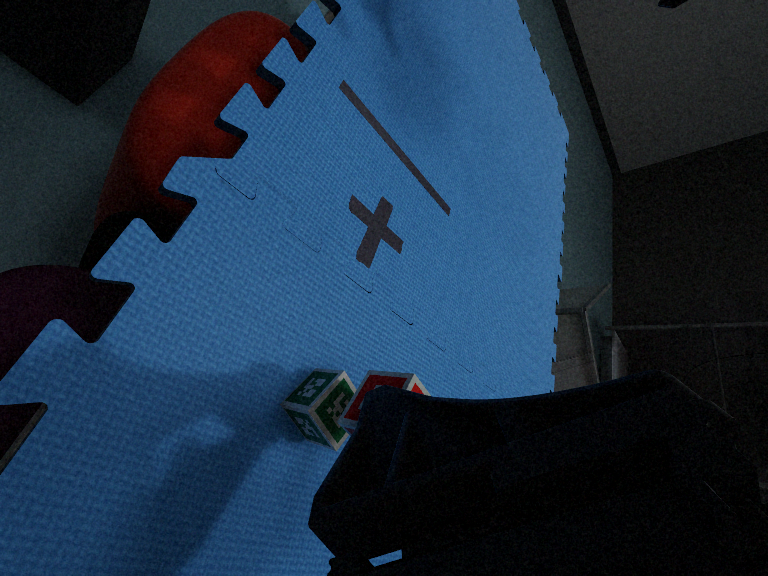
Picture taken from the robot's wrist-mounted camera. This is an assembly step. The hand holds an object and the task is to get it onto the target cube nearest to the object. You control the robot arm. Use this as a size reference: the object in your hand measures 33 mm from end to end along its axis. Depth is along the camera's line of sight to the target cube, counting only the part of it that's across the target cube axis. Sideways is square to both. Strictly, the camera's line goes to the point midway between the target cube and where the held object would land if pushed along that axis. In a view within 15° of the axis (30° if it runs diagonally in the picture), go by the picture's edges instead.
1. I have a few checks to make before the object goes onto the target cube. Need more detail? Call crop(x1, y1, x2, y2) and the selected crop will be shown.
crop(270, 330, 430, 490)
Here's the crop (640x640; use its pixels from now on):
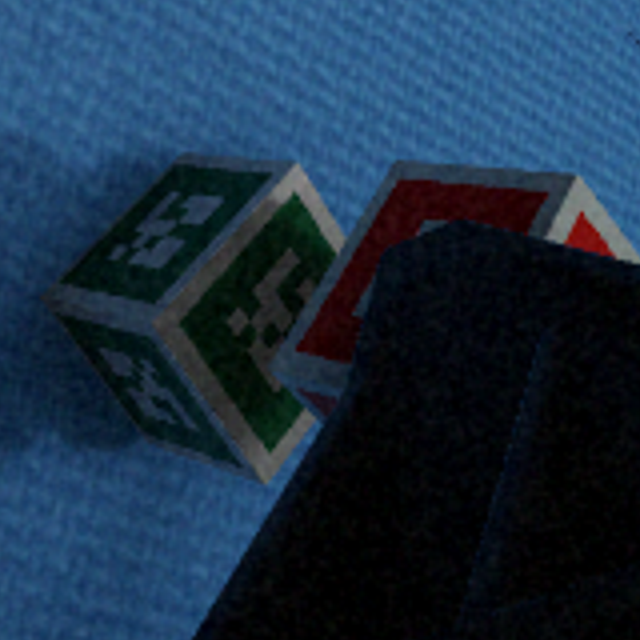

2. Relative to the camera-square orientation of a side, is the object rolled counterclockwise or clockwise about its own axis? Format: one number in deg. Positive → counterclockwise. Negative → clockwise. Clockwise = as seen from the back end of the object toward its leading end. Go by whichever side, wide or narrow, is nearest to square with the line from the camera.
-26

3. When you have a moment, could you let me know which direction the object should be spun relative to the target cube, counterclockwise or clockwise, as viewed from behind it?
Clockwise

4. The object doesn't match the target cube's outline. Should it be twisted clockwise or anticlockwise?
clockwise

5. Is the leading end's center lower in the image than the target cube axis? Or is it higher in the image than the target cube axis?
higher

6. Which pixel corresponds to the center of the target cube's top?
[283, 319]

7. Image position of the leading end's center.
[400, 331]

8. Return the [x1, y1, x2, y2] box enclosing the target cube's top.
[150, 159, 396, 488]

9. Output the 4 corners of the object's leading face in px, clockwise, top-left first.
[394, 158], [511, 299], [405, 509], [265, 368]

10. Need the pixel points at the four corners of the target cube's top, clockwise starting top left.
[298, 159], [396, 315], [266, 488], [150, 324]

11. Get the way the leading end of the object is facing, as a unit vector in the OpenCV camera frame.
[-0.72, 0.11, 0.68]

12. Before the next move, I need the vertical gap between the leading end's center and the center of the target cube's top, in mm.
25.4

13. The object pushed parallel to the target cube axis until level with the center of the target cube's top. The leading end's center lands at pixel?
[283, 307]

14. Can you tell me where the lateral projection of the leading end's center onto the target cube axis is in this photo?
[399, 344]
